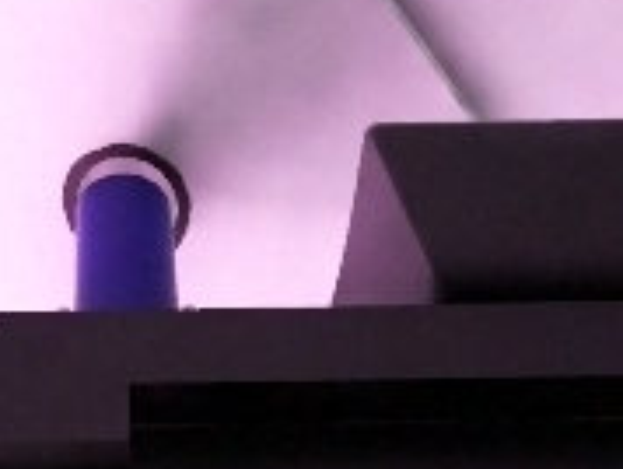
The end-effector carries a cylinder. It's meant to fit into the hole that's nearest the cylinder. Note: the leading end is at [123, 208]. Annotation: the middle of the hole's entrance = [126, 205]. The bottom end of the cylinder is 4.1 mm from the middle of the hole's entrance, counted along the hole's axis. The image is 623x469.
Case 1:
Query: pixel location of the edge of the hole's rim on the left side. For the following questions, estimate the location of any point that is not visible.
[77, 191]
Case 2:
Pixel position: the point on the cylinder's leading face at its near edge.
[132, 171]
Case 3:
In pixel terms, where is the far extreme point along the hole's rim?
[117, 251]
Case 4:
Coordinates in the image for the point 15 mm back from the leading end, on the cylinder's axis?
[125, 286]
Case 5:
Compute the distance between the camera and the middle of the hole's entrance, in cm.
18.8 cm
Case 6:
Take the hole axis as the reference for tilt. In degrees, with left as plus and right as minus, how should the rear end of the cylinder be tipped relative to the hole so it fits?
+11°
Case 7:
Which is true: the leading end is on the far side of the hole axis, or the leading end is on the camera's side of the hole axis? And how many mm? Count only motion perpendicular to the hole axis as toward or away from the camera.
camera's side, 1.9 mm
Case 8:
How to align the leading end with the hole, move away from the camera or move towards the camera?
away
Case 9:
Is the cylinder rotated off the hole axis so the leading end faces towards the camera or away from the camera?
towards
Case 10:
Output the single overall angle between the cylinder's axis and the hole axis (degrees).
15°
